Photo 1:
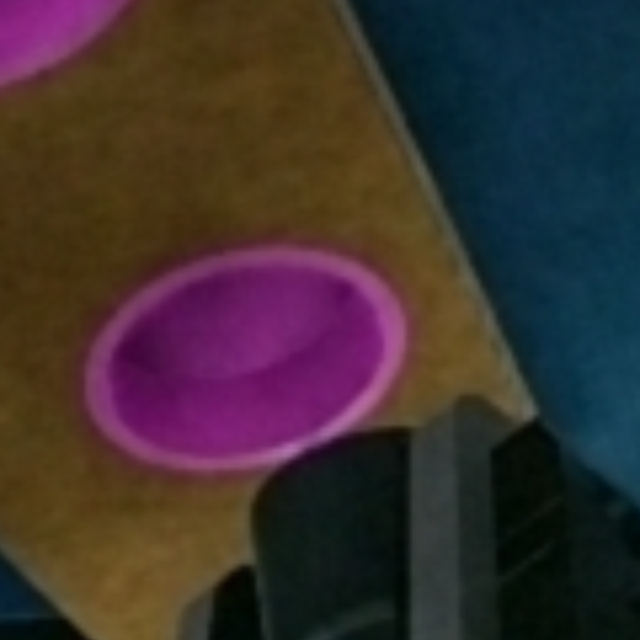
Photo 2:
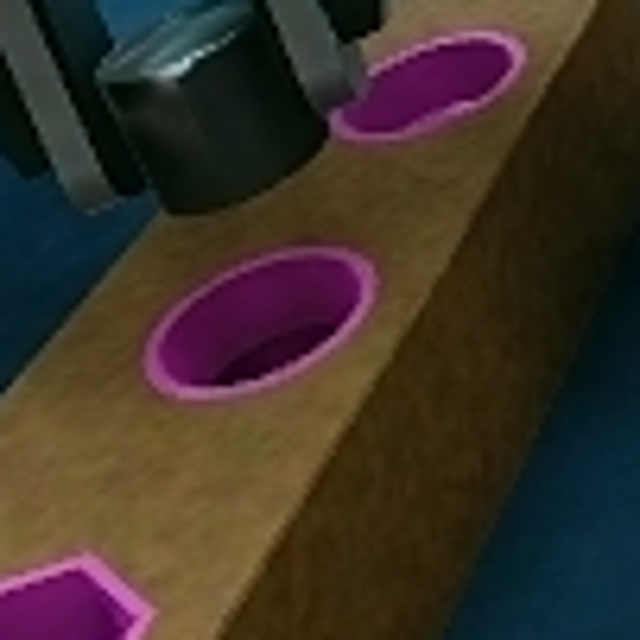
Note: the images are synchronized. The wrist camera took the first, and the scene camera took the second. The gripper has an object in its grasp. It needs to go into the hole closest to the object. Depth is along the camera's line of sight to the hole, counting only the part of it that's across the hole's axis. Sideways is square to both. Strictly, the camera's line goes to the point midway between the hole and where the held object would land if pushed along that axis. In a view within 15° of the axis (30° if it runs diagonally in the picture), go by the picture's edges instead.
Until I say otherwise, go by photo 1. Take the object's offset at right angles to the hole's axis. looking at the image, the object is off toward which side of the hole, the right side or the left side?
the right side
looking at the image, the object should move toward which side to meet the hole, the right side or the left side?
the left side
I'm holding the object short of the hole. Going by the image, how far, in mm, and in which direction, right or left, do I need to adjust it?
7.6 mm, left
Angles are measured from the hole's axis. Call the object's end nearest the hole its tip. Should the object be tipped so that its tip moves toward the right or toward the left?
Its tip should move toward the left.
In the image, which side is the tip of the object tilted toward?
Right
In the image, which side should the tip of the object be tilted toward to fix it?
Left
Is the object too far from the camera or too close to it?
Too close to the camera, by 2.2 mm.
